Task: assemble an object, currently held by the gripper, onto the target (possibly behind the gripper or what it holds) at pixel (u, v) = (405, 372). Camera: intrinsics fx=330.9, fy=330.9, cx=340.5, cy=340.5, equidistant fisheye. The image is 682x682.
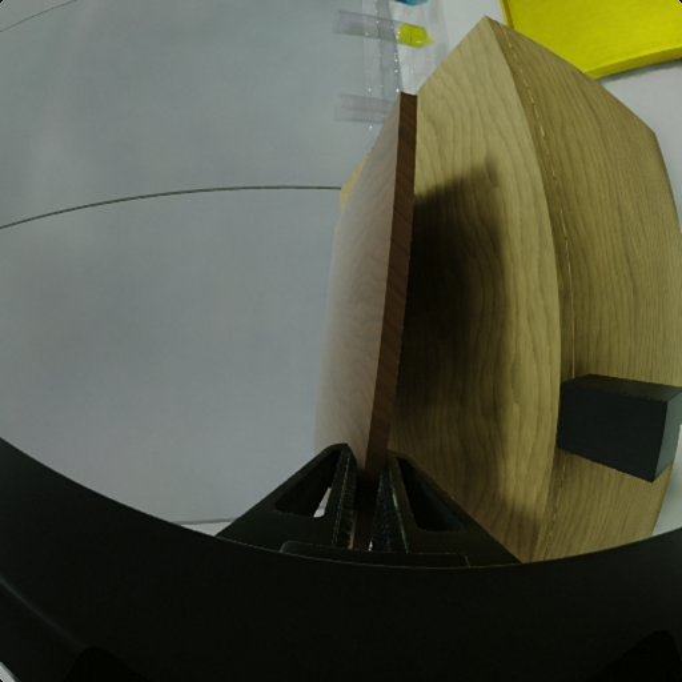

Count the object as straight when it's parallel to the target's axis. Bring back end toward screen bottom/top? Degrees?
Toward screen bottom, 11°
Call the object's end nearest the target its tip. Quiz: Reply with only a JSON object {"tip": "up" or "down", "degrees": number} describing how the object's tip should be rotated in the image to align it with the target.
{"tip": "up", "degrees": 11}
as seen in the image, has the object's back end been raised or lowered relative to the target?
it's been raised.
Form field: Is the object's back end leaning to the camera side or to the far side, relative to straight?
The back end leans 6° to the far side.
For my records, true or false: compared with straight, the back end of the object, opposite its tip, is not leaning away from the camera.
False
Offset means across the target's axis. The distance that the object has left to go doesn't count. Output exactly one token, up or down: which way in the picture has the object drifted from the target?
up
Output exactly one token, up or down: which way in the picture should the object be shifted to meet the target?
down
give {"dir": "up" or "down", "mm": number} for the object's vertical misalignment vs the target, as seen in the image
{"dir": "up", "mm": 15.0}
